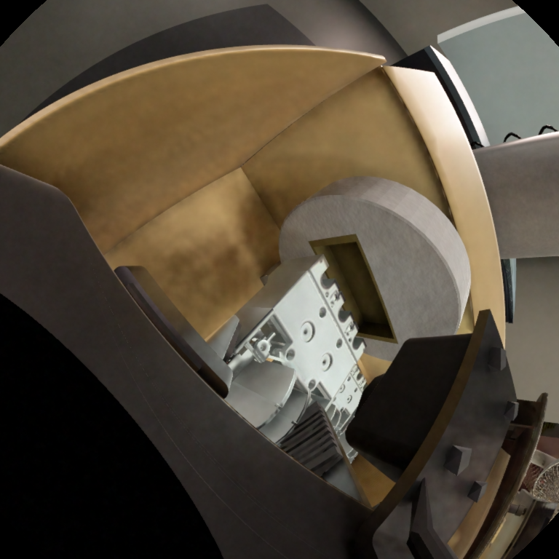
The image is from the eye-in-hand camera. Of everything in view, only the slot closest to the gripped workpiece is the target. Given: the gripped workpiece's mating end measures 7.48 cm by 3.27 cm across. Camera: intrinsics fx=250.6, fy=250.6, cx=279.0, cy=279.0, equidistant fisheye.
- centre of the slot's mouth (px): (356, 295)
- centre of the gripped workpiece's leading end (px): (328, 305)
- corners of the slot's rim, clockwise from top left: (313, 247), (356, 241), (394, 339), (356, 332)
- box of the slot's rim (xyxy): [313, 241, 394, 339]
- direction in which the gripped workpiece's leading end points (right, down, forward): [0.60, -0.59, 0.54]
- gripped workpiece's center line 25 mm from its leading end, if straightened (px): (304, 331)
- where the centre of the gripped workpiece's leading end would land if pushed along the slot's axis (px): (338, 292)
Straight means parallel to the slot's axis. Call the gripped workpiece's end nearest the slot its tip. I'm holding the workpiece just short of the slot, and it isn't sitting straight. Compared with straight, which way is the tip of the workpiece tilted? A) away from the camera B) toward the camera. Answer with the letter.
A
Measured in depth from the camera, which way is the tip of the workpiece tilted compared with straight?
Away from the camera
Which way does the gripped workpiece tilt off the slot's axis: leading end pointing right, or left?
left
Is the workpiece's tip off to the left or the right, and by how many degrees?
The left, 3°
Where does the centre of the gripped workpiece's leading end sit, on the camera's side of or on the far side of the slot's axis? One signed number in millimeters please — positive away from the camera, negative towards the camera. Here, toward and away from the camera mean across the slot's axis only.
+11
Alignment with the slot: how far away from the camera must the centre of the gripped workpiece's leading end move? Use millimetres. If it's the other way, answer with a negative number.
-11
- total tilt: 6°
